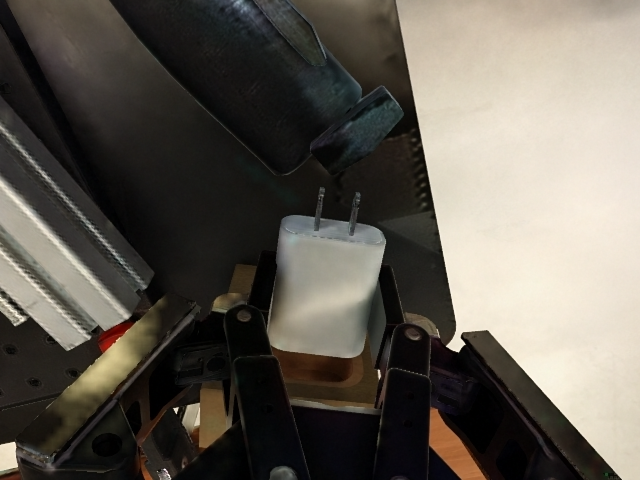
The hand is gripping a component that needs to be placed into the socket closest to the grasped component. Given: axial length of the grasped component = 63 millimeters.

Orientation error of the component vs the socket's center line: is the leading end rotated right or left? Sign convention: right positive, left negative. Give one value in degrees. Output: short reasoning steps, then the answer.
Leading end at [314, 338]
50 mm back along its center line: [334, 222]
If it were straight, that would be at [331, 228]
The difference has a component of 1.6 px right
At about 2.77 px/mm, that's 1.6 / 2.77 = 0.6 mm
Its back end leans asin(0.6 / 50) = 1° that way, so its leading end points left
So: -1

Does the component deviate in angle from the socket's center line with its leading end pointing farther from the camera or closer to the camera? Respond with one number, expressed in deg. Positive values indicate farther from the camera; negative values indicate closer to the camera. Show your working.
If it were straight, the component would be seen about 51° from end-on
It's seen about 58° from end-on
Its back end leans 58 - 51 = 7° farther from the camera, so its leading end points closer to the camera
So: -7

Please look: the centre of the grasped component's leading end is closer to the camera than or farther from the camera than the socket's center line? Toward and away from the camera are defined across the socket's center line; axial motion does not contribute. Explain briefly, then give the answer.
Leading end at [314, 338], socket at [306, 358]
Gap along the axis ≈ 14.4 mm
Pushed straight in, it lands at [310, 366]
Its miss has a component of 6.5 px closer to the camera
Scale that way ≈ 1.63 px/mm
Offset = 6.5 / 1.63 = 4.0 mm
So: closer
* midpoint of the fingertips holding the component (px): [322, 274]
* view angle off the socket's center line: 49°
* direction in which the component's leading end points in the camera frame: [-0.15, 0.92, 0.36]
